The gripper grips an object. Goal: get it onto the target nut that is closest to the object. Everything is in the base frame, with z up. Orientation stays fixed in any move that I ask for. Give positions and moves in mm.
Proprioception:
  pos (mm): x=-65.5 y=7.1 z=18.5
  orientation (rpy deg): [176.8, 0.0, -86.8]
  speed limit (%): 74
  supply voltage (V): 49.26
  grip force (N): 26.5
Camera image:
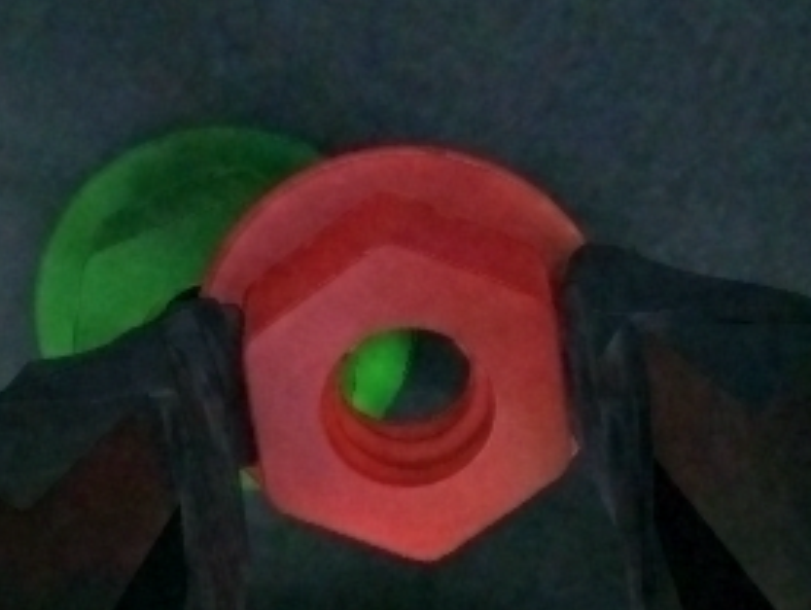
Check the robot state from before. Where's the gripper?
x=-65.5 y=7.1 z=18.5
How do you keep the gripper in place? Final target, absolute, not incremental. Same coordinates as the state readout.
x=-65.5 y=7.1 z=18.5
